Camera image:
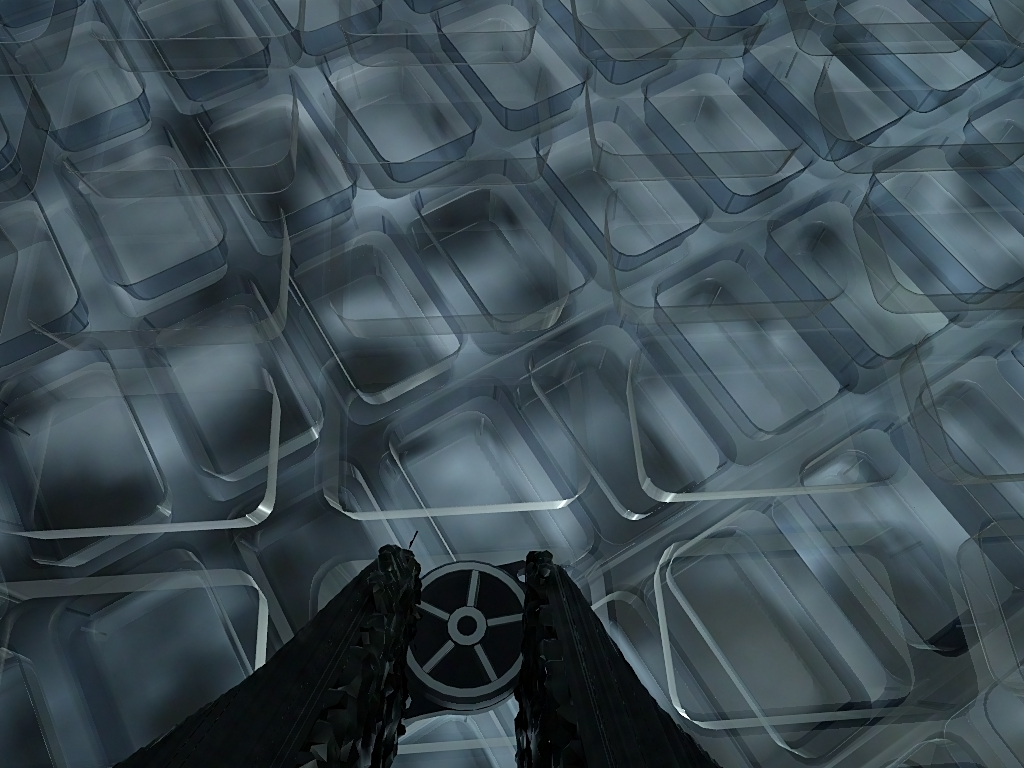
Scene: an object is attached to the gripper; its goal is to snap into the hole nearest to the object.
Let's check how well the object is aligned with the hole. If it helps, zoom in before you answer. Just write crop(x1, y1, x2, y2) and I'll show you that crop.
crop(210, 188, 790, 768)
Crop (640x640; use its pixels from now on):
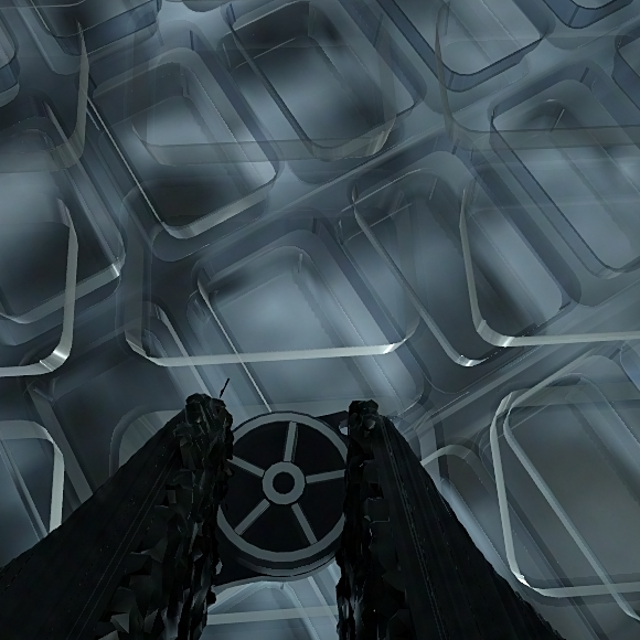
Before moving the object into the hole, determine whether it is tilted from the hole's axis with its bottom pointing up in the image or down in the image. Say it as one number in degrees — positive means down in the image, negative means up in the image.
11
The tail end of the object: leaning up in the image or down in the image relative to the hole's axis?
Up
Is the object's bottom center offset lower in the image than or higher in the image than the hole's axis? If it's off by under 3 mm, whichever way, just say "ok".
ok
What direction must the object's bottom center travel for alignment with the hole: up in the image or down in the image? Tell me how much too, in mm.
0.4 mm down
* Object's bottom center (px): [283, 499]
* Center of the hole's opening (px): [280, 505]
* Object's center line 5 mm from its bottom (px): [283, 487]
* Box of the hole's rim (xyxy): [108, 390, 458, 635]
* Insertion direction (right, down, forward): [-0.03, 0.41, 0.91]
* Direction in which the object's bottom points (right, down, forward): [-0.05, 0.58, 0.81]
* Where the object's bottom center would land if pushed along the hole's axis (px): [283, 501]
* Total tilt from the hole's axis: 11 deg
